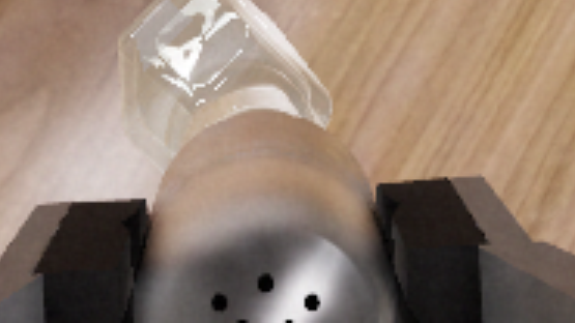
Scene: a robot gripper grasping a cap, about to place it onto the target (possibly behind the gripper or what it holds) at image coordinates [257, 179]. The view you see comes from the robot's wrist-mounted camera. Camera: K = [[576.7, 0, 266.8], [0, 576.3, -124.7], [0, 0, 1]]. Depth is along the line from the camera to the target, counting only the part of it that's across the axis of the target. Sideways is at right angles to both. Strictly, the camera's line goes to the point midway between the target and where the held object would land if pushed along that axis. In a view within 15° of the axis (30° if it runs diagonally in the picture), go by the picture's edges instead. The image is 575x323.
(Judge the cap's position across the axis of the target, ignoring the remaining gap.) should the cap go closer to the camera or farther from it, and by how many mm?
farther from the camera, 4 mm
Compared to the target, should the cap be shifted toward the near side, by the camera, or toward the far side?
Toward the far side, 4 mm.
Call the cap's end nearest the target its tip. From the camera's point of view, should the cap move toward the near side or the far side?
Toward the far side.
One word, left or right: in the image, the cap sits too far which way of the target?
left
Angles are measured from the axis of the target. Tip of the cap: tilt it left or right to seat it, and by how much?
Left by 12°
